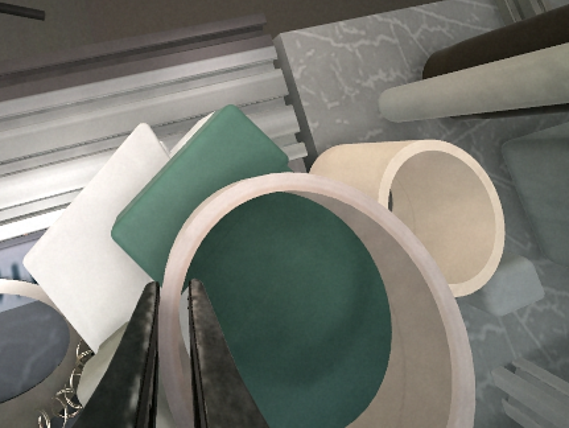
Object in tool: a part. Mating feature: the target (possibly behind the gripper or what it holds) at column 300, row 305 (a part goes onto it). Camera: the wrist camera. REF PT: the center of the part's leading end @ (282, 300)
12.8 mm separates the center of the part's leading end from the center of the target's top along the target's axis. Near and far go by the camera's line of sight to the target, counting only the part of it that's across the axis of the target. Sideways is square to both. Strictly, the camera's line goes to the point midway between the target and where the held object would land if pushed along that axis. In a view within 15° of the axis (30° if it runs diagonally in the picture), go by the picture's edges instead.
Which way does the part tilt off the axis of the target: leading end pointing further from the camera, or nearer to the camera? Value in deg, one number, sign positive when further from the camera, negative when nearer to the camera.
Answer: 11.3
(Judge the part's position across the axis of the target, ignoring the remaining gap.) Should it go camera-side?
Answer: No.
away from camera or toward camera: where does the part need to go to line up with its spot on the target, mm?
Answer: away from camera, 16.6 mm
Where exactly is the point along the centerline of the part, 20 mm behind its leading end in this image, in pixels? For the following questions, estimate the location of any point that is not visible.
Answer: (308, 327)
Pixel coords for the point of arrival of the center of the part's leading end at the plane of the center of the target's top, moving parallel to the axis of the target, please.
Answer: (267, 283)
